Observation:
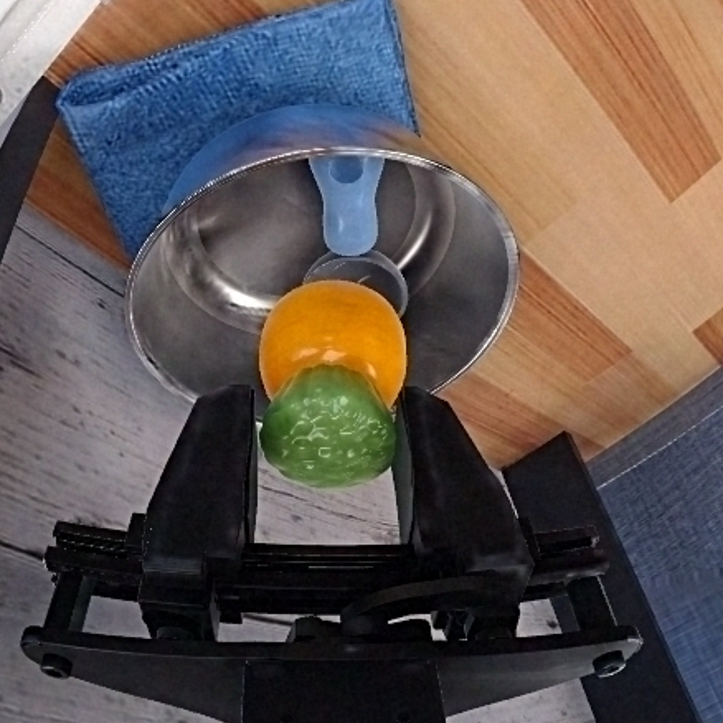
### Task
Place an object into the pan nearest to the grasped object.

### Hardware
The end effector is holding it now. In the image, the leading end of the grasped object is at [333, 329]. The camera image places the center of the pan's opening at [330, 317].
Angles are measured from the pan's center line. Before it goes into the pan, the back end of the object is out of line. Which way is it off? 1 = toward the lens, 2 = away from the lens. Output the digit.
1

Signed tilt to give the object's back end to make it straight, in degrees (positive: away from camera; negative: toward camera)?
+11°

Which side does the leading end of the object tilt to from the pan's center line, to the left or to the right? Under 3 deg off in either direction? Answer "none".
right

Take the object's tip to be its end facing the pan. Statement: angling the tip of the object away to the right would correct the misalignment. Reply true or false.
false
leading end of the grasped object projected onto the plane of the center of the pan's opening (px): [330, 314]
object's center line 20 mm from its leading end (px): [332, 376]
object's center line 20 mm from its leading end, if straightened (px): [345, 385]
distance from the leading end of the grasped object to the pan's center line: 0.0010 m
